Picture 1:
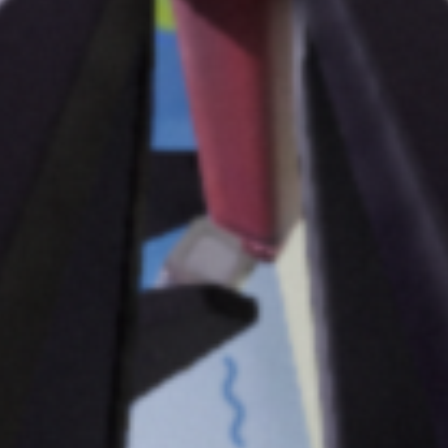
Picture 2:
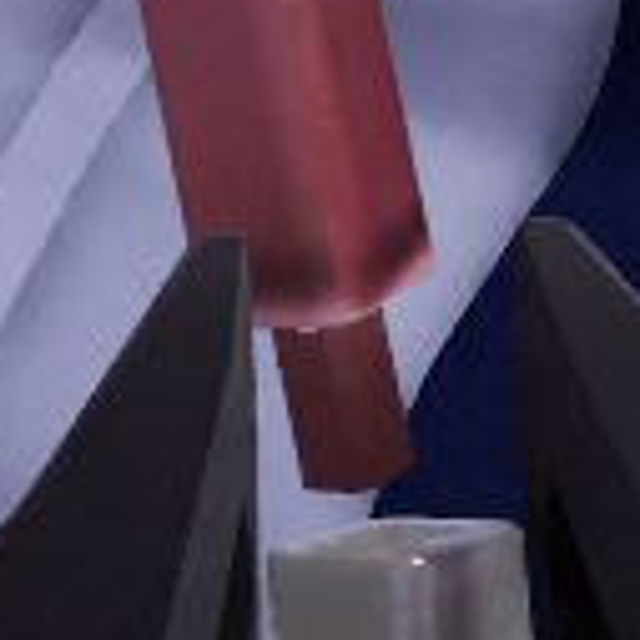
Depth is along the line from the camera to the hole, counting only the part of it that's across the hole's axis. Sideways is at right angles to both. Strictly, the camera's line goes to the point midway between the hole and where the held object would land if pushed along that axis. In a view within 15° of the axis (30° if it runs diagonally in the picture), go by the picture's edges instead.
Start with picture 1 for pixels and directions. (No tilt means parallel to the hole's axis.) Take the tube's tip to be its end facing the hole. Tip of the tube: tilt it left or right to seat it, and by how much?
Left by 16°
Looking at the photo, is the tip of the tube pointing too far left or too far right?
It's pointing too far right.
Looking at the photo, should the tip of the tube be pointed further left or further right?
It should be pointed further left.
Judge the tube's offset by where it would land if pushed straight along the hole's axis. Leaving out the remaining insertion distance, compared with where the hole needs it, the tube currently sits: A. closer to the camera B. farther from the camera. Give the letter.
B
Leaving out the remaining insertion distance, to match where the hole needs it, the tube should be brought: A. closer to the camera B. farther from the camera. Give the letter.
A
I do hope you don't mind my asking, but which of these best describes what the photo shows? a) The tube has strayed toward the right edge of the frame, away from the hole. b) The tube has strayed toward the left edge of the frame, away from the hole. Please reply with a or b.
a
